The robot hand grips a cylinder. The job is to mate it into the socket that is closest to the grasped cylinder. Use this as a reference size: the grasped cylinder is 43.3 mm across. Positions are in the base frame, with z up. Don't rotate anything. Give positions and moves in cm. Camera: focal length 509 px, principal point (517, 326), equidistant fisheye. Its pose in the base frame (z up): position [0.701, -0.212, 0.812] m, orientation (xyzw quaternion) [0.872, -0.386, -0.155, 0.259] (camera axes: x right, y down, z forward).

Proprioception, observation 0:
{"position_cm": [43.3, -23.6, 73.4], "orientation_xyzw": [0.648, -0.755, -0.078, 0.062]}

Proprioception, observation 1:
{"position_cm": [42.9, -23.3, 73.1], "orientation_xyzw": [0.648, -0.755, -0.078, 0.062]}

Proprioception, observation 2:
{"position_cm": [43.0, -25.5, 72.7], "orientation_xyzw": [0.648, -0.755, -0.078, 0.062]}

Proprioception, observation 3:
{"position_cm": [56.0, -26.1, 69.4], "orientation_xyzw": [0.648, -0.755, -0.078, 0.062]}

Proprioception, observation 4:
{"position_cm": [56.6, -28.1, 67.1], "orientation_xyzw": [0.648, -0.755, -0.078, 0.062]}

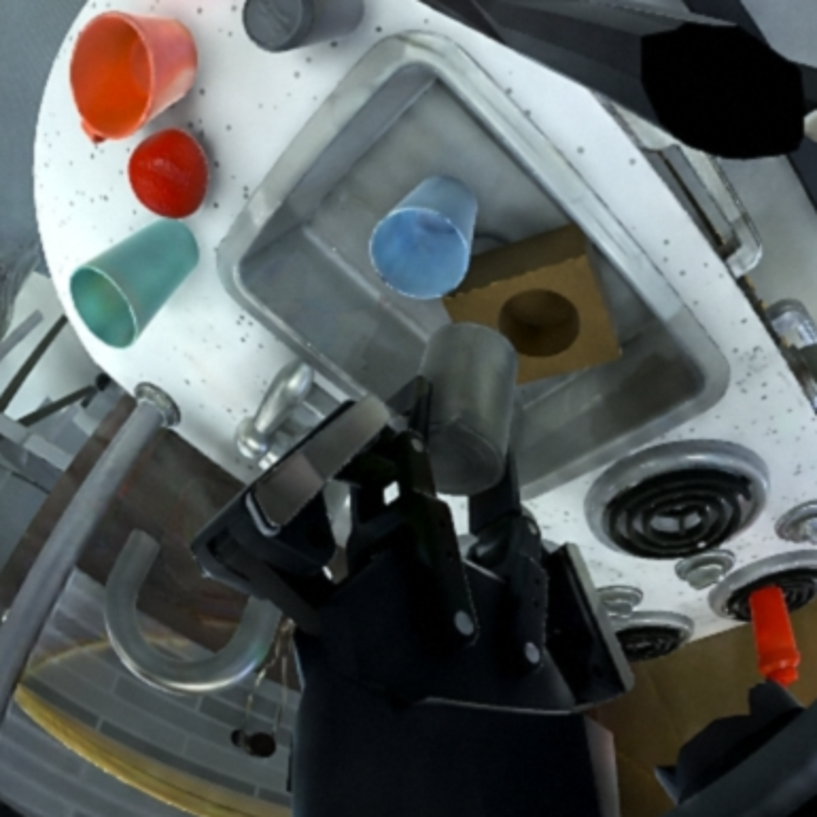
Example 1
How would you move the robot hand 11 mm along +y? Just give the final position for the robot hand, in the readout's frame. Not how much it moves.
[56.6, -27.0, 67.1]
